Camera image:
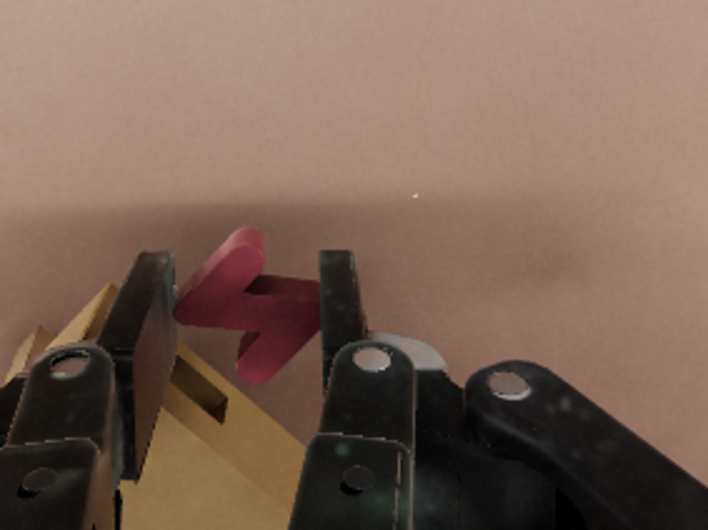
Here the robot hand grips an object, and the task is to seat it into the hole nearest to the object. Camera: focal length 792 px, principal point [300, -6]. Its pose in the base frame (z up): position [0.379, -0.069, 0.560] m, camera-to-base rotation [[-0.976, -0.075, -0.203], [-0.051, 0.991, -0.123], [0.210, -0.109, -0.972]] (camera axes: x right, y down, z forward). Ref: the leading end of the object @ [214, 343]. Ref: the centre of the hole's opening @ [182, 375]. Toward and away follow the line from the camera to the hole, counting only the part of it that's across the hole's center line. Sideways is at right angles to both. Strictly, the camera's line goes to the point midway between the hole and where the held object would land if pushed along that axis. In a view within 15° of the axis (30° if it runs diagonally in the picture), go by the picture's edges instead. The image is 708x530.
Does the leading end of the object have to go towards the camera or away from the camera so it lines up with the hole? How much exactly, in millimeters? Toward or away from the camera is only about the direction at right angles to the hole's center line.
9.5 mm away

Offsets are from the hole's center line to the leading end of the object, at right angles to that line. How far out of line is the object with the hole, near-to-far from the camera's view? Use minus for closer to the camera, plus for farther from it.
-9.5 mm

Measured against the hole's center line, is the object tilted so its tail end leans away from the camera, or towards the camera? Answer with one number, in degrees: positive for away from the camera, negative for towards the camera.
+1

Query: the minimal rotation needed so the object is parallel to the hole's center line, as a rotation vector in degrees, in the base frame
[-1, 1, 0]

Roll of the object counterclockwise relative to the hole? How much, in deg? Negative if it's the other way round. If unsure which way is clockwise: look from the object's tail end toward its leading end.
+1

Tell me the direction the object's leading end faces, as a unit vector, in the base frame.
[0.58, 0.75, -0.33]

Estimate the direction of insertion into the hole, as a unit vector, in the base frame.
[0.58, 0.74, -0.35]

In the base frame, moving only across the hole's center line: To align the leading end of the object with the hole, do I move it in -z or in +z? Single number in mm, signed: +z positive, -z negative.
-8.5

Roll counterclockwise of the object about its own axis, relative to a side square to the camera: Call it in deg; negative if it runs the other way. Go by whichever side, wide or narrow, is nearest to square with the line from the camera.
+18

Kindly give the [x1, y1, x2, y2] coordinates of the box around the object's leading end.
[168, 296, 257, 391]

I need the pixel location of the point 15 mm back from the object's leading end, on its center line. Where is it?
[263, 291]

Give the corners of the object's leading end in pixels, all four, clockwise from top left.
[175, 296], [257, 365], [254, 391], [168, 319]

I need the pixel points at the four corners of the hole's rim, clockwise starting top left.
[144, 326], [228, 397], [223, 426], [133, 351]

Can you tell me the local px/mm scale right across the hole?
4.8

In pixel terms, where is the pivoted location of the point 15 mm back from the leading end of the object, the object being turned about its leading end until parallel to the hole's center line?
[264, 292]

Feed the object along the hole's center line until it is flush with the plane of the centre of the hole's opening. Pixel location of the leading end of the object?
[163, 393]
